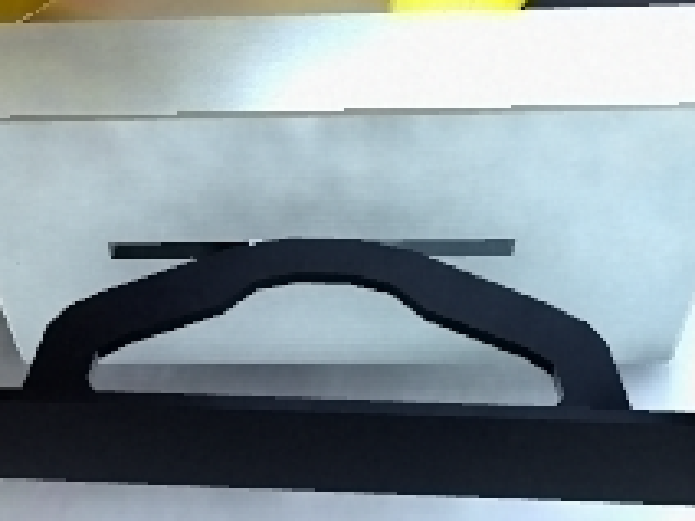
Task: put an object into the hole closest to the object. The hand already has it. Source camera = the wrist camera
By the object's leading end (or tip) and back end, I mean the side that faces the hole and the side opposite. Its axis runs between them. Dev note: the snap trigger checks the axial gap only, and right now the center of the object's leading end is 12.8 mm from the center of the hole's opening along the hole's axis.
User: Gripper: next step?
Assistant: Tilt the object's back end 4.9° away from the camera, pivoting on its leading end. Turn it 2.4° counterclockwise, as seen from its back end. Move the object 2 mm left and 14 mm away from the camera. Then slide it straight in.
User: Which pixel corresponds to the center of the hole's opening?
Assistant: (308, 249)
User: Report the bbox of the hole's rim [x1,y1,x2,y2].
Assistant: [107, 239, 515, 259]
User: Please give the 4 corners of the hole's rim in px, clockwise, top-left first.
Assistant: (107, 243), (515, 239), (512, 255), (111, 259)
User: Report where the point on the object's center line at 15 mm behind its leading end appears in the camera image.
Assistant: (322, 356)
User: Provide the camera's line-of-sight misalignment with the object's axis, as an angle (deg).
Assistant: 40.6
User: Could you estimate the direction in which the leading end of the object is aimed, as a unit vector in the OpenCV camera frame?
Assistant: [0.05, -0.53, 0.85]
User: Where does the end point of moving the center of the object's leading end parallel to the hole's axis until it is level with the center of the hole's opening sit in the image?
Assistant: (324, 164)
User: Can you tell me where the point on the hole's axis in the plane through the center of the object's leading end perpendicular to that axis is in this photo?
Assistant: (306, 330)
